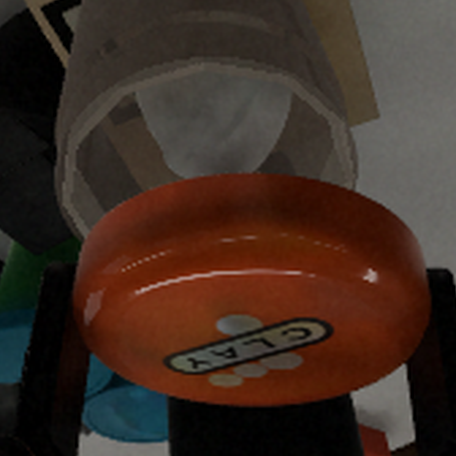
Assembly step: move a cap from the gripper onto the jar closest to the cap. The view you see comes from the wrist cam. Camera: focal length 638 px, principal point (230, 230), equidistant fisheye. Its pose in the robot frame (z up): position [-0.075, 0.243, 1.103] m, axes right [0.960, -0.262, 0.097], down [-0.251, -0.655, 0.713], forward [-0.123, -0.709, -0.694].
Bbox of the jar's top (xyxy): [63, 65, 353, 284]
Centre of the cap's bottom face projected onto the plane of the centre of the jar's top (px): (241, 219)
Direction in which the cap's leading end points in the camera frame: [0.03, -0.81, 0.59]
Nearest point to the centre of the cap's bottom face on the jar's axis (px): (217, 256)

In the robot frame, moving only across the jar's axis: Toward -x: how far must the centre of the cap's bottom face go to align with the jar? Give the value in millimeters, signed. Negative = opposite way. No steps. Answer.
4.4
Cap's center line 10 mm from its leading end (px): (251, 326)

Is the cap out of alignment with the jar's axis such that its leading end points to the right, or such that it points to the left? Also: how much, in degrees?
Right, 8 degrees

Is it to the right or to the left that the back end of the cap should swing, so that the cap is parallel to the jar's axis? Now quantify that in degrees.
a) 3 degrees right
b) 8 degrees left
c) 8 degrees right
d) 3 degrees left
c

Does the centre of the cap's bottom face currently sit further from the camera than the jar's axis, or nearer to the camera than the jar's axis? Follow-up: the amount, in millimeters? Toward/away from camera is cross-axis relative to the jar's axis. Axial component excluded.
Further, 10.1 mm

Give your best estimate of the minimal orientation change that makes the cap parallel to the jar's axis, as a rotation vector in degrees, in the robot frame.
[-6, 9, 0]

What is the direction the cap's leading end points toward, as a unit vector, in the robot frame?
[0.16, 0.10, -0.98]
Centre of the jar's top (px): (209, 191)
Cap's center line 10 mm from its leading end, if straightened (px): (257, 322)

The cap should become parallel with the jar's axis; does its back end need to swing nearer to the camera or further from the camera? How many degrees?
Nearer, 8 degrees
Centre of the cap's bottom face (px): (251, 284)

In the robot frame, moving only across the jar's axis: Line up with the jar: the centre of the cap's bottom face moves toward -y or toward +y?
+y
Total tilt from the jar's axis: 11 degrees
